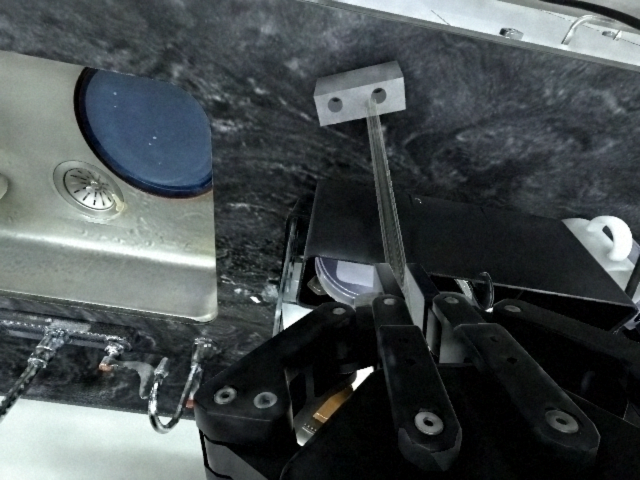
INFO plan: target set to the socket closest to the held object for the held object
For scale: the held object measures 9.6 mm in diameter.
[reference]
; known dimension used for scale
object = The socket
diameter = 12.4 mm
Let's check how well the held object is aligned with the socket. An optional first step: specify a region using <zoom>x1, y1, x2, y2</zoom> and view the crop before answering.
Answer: <zoom>310, 60, 410, 160</zoom>
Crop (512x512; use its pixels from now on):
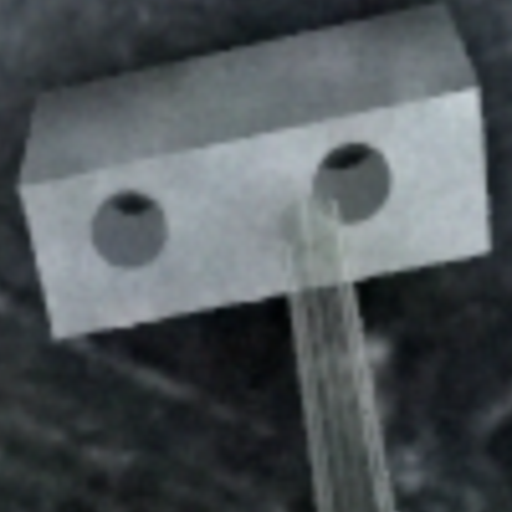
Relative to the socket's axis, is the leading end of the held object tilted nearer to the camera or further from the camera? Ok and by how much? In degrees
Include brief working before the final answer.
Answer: Leading end at (309, 220)
50 mm back along its center line: (337, 392)
If it were straight, that would be at (329, 350)
The difference has a component of 43.9 px further from the camera
At about 6.91 px/mm, that's 43.9 / 6.91 = 6.4 mm
Its rear end leans asin(6.4 / 50) = 7° that way, so its leading end points nearer to the camera
Answer: 7 deg nearer
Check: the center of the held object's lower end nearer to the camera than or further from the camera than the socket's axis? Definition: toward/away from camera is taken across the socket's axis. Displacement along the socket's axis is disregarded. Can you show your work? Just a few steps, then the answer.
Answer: Leading end at (309, 220), socket at (352, 184)
Gap along the axis ≈ 3.5 mm
Pushed straight in, it lands at (308, 212)
Its miss has a component of 16.8 px further from the camera
Scale that way ≈ 6.37 px/mm
Offset = 16.8 / 6.37 = 2.6 mm
Answer: further
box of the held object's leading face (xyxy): [278, 190, 340, 249]
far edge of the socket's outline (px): (358, 222)
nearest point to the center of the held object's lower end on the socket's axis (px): (353, 191)
